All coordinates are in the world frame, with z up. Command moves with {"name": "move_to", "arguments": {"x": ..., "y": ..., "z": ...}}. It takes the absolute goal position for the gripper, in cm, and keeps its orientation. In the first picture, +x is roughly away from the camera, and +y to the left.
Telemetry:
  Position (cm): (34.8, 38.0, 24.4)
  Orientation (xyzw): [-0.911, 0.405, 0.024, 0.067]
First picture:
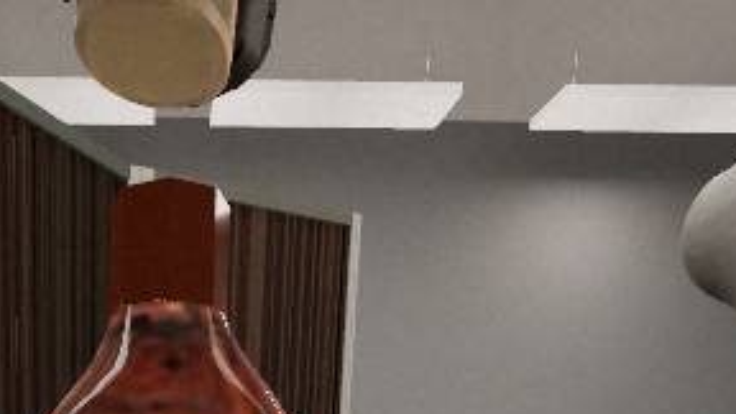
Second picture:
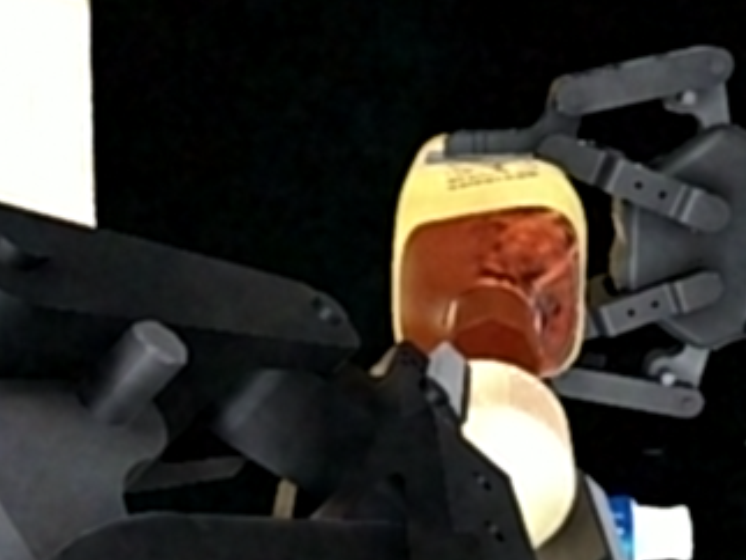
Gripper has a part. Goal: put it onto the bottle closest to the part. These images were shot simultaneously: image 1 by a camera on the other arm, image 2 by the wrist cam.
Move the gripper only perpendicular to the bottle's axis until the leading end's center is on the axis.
{"name": "move_to", "arguments": {"x": 34.7, "y": 37.6, "z": 24.4}}
